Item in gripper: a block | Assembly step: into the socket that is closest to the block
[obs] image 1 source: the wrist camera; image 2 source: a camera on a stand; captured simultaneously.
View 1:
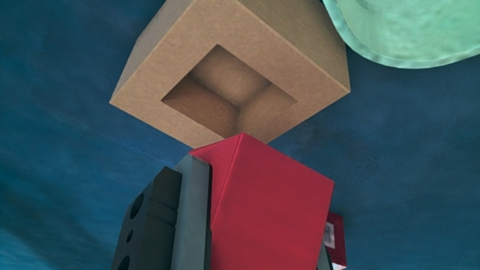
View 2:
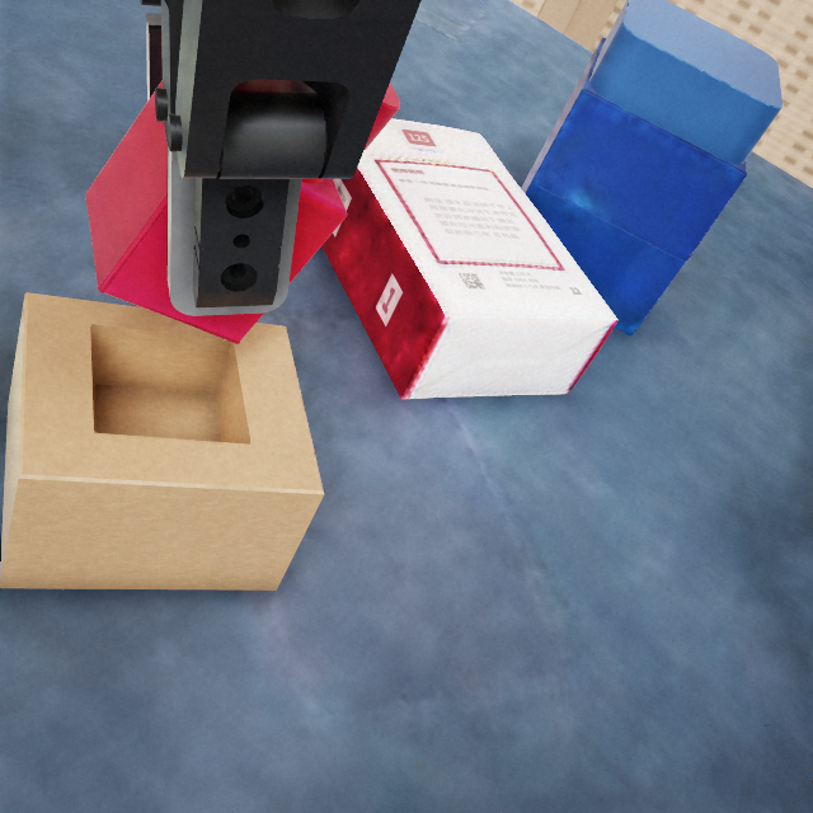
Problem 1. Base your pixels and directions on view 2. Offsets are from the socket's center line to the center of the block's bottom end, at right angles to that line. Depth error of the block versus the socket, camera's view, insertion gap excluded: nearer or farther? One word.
farther
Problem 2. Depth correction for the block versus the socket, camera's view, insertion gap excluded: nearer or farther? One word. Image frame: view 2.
nearer
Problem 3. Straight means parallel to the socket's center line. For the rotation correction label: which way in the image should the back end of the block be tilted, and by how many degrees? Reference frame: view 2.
Left, 18°
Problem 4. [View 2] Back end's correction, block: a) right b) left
b
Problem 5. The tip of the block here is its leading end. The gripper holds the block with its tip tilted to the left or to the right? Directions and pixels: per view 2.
The tip is tilted to the left.
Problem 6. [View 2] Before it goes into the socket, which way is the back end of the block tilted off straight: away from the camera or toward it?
The back end is tilted 6° away from the camera.
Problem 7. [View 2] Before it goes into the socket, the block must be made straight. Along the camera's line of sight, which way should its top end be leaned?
Toward the camera
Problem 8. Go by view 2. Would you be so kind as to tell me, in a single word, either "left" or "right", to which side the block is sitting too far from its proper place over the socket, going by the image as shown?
left
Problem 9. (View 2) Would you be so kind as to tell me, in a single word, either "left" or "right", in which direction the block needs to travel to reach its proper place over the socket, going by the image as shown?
right
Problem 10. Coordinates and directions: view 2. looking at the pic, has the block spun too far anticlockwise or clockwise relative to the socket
anticlockwise
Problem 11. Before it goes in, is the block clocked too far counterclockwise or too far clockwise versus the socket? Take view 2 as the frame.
counterclockwise
